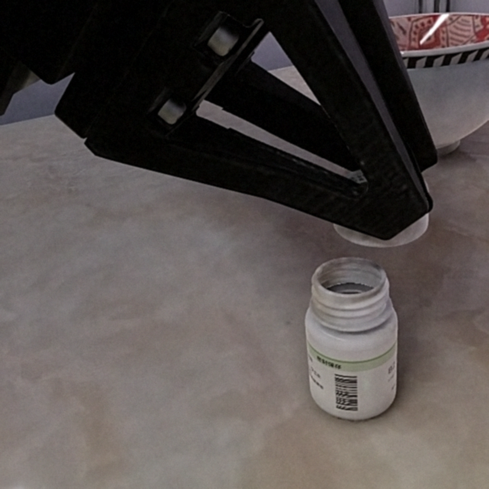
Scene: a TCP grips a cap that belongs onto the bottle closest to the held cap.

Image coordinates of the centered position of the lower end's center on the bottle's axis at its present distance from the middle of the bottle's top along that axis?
[347, 221]
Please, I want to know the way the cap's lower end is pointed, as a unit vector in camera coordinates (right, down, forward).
[0.12, 0.83, 0.54]
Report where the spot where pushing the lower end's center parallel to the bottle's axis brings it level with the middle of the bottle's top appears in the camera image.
[379, 276]
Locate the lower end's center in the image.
[379, 222]
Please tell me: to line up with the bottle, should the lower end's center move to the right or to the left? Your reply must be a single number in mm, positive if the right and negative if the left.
-9.1
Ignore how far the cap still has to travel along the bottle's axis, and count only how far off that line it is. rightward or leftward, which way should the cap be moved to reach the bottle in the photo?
leftward
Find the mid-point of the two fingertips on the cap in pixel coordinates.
[411, 193]
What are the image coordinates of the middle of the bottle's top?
[349, 275]
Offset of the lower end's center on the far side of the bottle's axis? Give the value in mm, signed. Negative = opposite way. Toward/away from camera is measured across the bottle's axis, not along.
-0.6
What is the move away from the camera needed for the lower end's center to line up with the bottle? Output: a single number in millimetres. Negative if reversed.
0.6
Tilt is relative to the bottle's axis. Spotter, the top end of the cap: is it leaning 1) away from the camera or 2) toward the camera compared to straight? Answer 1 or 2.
2
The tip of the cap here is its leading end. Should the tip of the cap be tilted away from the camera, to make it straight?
No
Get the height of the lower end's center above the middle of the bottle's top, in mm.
18.6
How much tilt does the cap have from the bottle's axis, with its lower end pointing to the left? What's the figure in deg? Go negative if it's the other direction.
0.5
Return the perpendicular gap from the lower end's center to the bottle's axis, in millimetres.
9.1
